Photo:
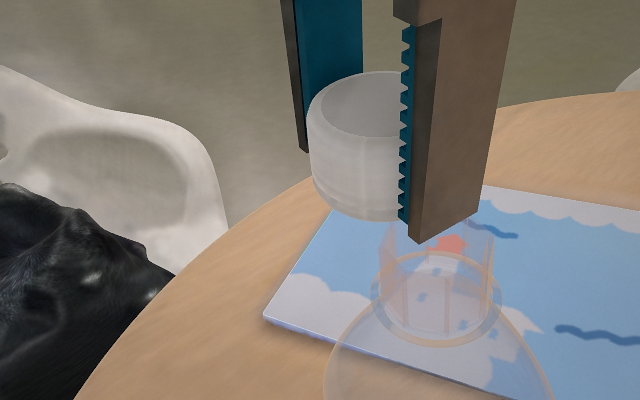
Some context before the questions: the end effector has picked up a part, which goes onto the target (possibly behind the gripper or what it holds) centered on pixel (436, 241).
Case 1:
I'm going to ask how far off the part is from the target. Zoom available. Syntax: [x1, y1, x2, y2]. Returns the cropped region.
[200, 0, 550, 350]
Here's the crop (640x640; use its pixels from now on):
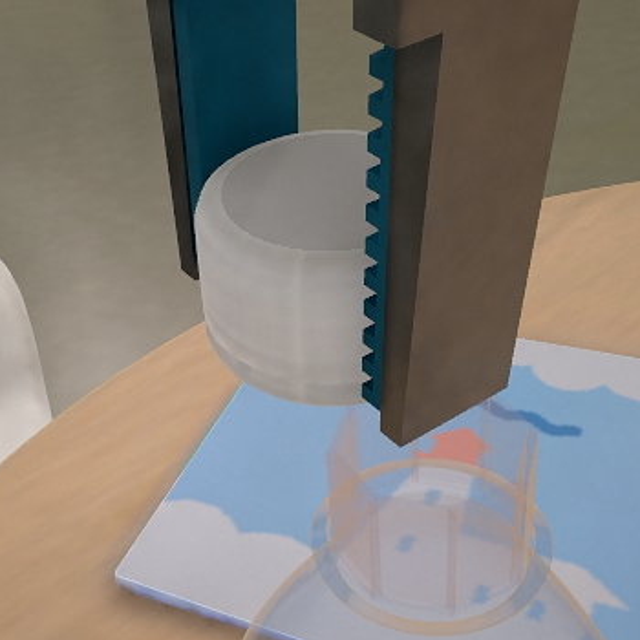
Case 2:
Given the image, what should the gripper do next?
Swing the part's upper end 2° left and 5° away from the camera, pivoting on its leading end. Shift the part 12.3 mm right and 7.7 mm towards the camera. Then guide it straight on.
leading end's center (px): (333, 331)
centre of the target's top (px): (432, 441)
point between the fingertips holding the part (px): (331, 317)
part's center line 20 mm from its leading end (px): (330, 200)
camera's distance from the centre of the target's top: 14.7 cm
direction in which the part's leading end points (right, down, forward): [0.08, 0.76, 0.65]
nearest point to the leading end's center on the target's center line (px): (432, 362)
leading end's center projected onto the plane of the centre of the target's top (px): (337, 407)
